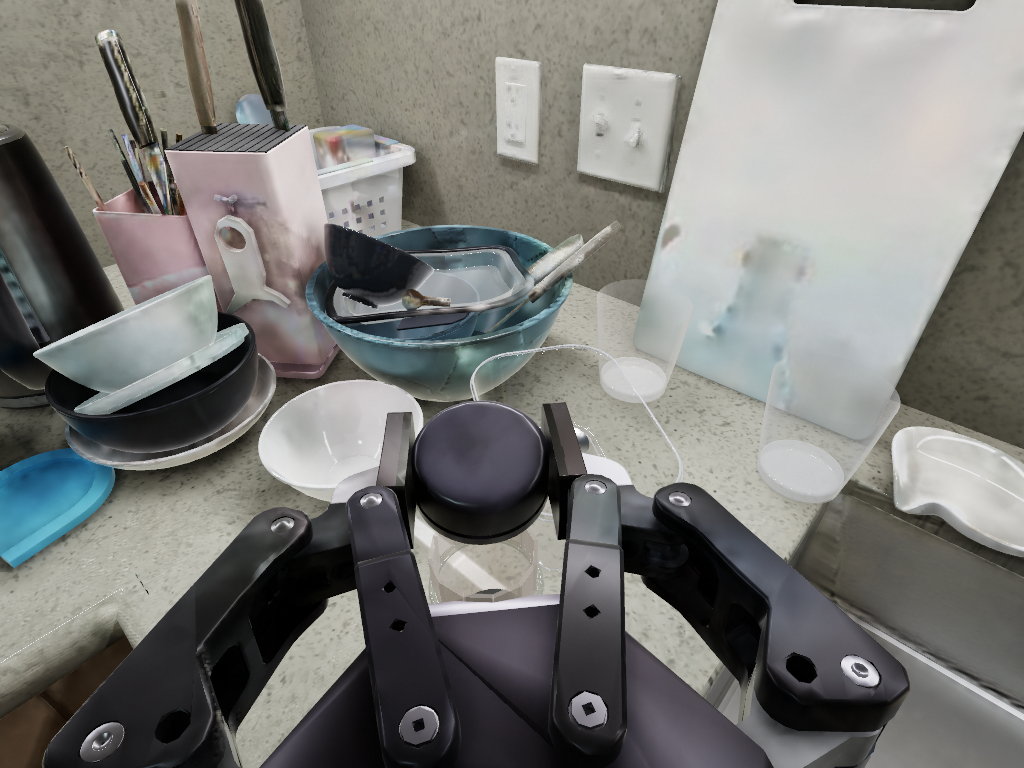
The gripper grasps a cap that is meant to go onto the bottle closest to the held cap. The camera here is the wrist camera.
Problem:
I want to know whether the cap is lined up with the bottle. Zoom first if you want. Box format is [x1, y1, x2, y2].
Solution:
[300, 340, 580, 620]
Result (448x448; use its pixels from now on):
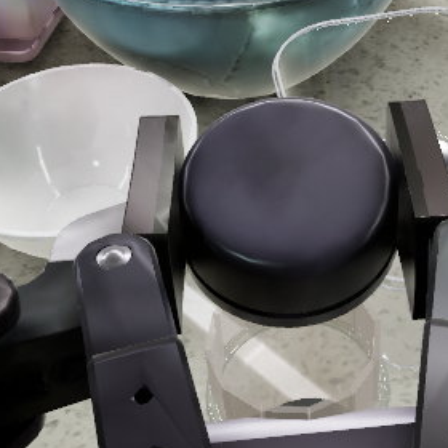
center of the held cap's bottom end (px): (290, 229)
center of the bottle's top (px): (294, 335)
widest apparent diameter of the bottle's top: 176 px
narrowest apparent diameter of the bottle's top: 145 px
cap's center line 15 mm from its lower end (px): (289, 183)
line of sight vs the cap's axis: 32.8°
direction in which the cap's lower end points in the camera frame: [-0.02, 0.68, 0.74]
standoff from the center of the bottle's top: 24.0 mm
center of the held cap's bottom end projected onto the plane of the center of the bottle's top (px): (295, 310)
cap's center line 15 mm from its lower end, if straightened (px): (287, 171)
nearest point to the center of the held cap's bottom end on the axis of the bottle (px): (289, 254)
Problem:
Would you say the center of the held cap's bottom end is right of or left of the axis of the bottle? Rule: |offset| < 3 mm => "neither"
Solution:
neither
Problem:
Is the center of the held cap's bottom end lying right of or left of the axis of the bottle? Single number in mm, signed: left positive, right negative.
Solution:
-0.5
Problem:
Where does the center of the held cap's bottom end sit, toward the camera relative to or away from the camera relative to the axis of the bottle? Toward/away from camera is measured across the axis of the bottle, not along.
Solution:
away
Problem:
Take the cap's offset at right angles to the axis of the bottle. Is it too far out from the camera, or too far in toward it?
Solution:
Too far out from the camera, 6.2 mm.
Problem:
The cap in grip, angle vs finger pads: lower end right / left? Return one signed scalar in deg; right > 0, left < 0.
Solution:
+0.4
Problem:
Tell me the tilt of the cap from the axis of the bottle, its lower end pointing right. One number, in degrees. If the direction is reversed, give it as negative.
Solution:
-1.0
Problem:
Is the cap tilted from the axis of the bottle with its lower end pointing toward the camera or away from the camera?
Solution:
away
